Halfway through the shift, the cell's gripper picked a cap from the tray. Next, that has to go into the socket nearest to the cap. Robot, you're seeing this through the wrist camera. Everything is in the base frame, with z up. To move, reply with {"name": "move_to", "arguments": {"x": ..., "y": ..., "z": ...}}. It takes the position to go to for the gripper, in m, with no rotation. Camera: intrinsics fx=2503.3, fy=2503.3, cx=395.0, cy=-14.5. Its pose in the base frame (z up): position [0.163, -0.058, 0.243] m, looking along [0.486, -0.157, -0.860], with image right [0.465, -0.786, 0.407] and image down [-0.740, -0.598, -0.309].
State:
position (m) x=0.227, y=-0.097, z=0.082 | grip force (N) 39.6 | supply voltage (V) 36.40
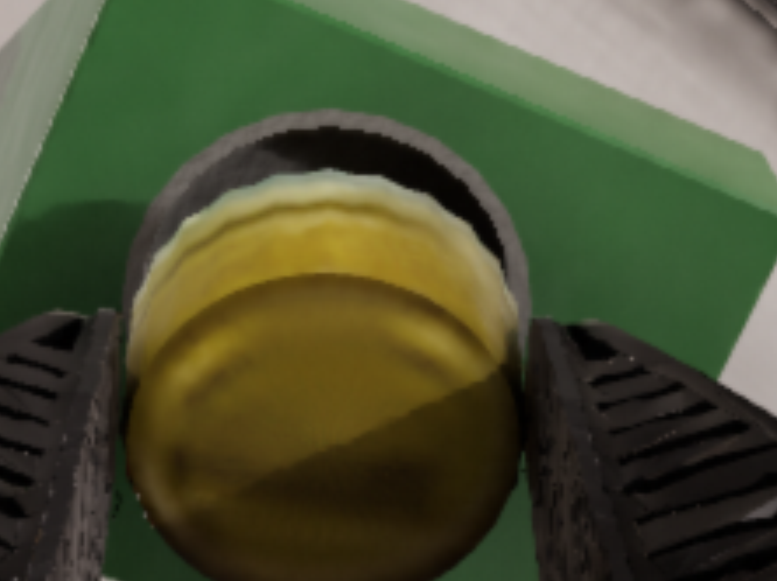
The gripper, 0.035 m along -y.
{"name": "move_to", "arguments": {"x": 0.227, "y": -0.132, "z": 0.082}}
